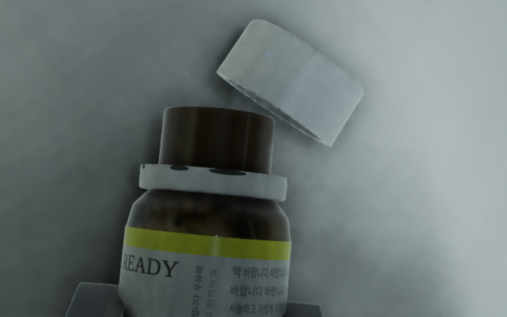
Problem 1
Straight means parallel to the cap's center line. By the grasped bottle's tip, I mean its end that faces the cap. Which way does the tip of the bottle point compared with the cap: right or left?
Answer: Left
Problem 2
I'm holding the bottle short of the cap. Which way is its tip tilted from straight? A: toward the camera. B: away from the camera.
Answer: B
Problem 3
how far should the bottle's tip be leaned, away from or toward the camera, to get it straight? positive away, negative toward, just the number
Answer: -6°
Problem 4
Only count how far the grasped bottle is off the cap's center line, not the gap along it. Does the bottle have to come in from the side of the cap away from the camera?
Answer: No
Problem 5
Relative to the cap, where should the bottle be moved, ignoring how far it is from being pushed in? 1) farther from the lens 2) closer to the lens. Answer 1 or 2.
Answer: 1
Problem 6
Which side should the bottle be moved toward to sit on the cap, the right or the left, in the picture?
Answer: right
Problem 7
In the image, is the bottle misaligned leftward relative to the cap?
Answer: Yes
